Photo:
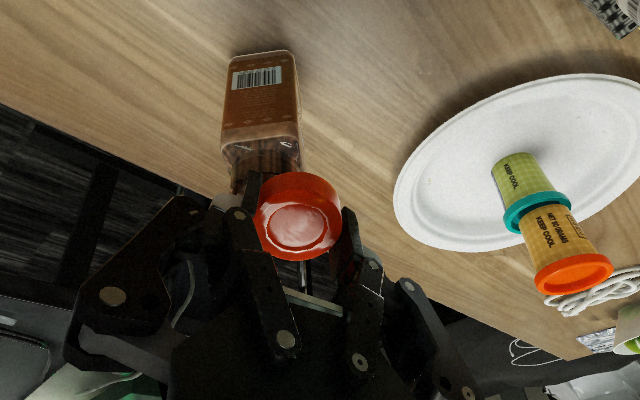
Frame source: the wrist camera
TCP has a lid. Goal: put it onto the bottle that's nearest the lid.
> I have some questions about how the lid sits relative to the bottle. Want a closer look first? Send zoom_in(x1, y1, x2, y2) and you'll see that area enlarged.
zoom_in(170, 90, 410, 330)
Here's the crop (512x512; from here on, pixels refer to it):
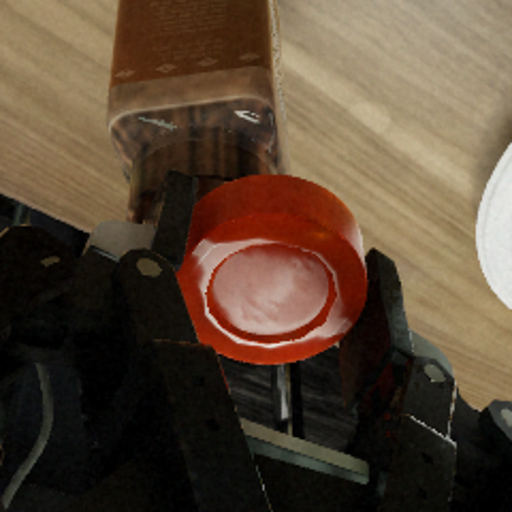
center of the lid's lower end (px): (269, 252)
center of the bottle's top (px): (203, 225)
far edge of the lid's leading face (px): (268, 323)
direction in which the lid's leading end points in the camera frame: [-0.06, -0.57, 0.82]
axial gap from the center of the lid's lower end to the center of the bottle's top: 9.0 mm
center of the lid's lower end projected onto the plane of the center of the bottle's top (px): (268, 223)
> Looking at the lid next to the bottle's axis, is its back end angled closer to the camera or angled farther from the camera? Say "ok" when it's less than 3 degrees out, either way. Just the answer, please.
closer
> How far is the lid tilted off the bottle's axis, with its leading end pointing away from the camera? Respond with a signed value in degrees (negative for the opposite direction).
17
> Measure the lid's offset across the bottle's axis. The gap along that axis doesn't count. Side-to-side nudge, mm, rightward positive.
-15.8 mm
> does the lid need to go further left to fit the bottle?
yes
